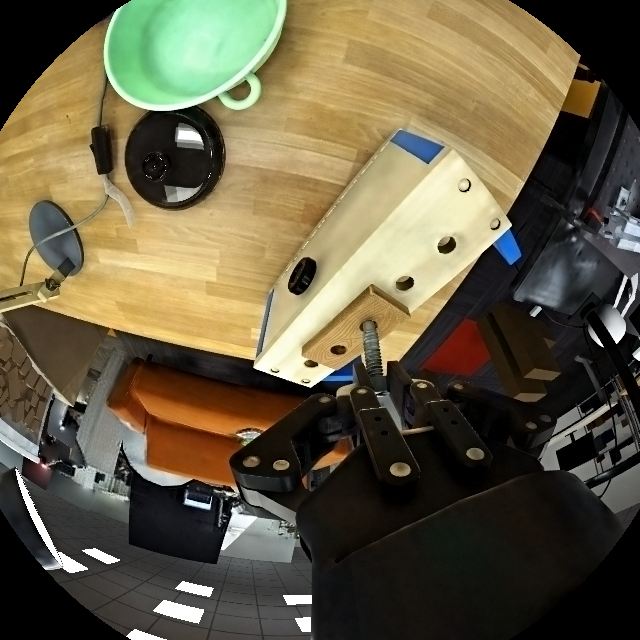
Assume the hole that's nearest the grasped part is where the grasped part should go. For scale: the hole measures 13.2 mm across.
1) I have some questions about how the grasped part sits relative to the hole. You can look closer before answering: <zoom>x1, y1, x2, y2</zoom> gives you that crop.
<zoom>310, 280, 410, 380</zoom>
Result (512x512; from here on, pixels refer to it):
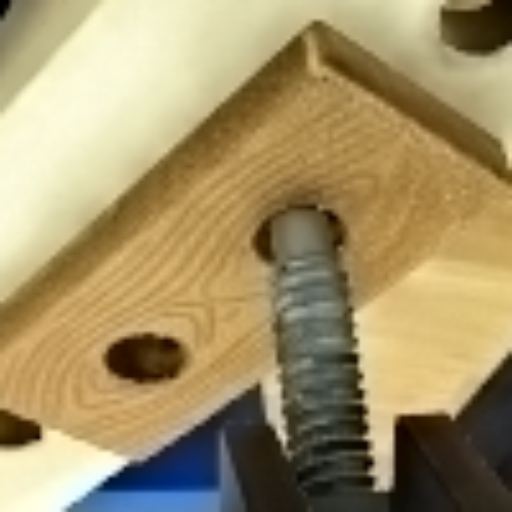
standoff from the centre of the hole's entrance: 2.5 mm
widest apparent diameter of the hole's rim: 90 px
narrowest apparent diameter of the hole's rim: 59 px
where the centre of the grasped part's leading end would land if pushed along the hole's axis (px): [297, 207]
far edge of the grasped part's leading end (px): [301, 234]
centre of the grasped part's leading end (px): [299, 220]
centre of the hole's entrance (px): [300, 238]
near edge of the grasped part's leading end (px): [297, 206]
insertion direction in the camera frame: [0.01, -0.73, 0.68]
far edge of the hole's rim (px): [304, 267]

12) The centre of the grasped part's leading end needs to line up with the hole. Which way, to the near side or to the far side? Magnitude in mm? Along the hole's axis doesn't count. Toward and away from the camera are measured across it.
6.7 mm to the far side
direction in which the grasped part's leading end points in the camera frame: [-0.03, -0.87, 0.50]
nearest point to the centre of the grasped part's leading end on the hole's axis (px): [302, 251]

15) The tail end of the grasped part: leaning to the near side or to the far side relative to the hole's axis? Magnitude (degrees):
13° to the far side
